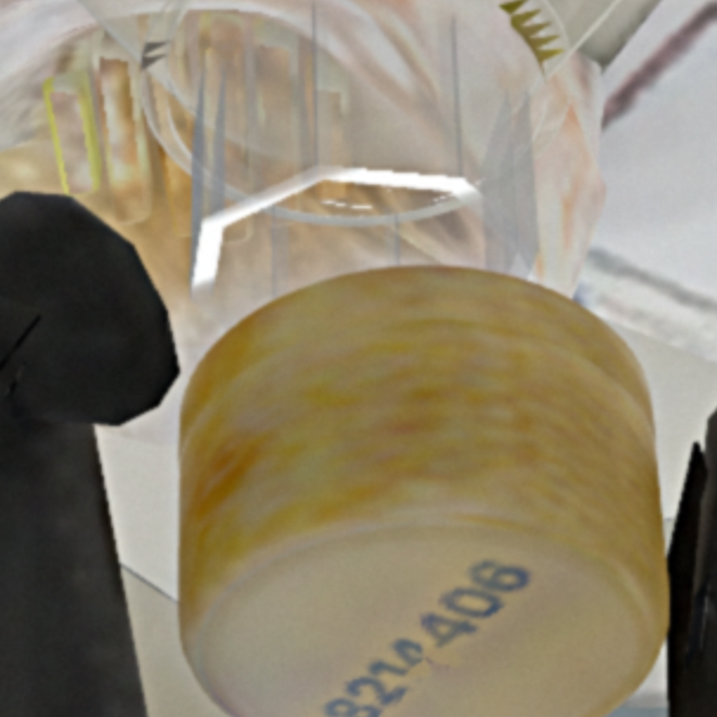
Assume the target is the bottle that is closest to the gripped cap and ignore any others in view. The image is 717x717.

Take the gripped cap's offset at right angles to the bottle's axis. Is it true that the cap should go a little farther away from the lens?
Yes
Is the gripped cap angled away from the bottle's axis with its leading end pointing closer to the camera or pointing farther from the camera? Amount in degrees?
Farther, 7 degrees
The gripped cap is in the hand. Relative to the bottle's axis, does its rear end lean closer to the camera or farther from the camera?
Closer
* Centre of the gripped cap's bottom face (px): [415, 423]
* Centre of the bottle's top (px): [362, 275]
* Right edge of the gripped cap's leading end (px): [650, 416]
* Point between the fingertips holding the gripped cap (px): [418, 460]
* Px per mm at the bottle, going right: 14.9
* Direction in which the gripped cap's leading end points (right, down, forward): [-0.03, -0.85, 0.52]
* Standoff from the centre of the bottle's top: 14.4 mm
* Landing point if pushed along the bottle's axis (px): [410, 232]
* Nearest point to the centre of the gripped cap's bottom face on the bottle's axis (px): [365, 462]
